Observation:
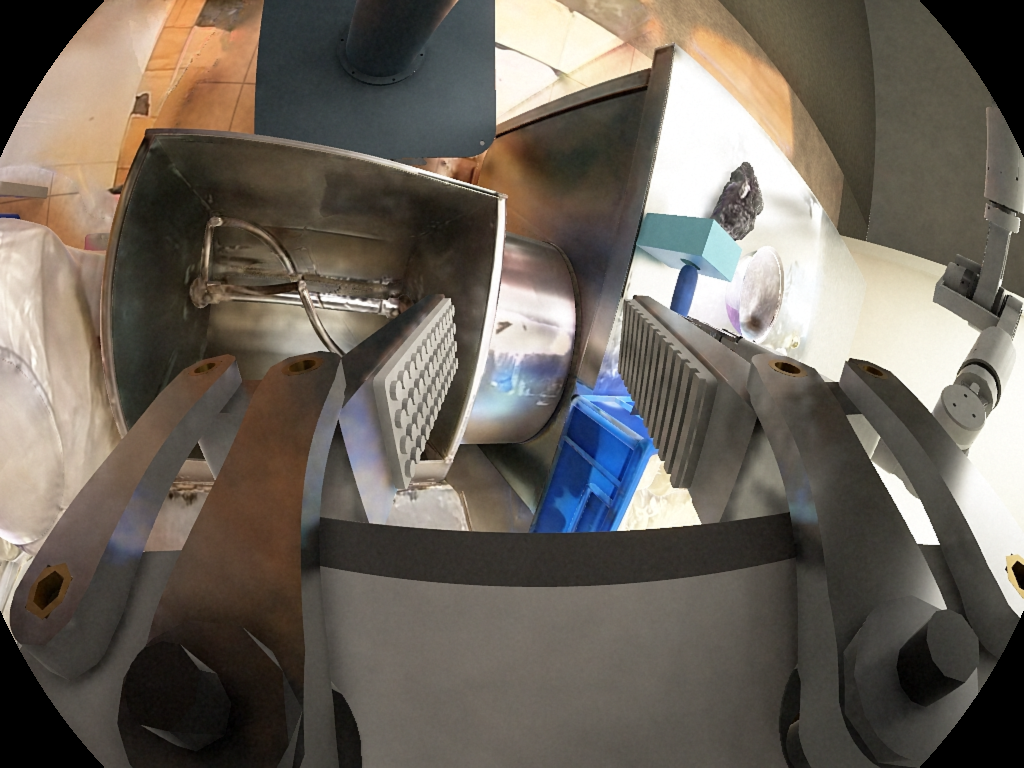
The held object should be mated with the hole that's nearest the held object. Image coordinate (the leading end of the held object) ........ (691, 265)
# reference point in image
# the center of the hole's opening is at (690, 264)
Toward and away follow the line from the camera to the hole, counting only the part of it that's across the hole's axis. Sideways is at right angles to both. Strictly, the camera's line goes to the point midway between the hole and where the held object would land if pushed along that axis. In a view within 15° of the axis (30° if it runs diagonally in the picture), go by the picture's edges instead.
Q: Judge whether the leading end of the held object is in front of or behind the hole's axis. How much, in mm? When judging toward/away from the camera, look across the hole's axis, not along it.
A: Hard to tell from this view: probably between 22.0 mm in front and 2.0 mm behind. A closer look or another angle would help.
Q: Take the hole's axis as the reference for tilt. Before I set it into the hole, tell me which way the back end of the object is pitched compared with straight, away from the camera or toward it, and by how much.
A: Away from the camera by 6°
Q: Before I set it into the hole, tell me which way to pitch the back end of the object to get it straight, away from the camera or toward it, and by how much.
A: Toward the camera by 6°
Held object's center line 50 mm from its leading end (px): (681, 303)
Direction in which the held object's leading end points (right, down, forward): [0.23, -0.93, -0.29]
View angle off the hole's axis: 77°
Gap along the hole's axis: 1.6 mm
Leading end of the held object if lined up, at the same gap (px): (690, 265)
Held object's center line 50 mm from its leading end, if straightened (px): (677, 302)
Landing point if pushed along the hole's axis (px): (691, 264)
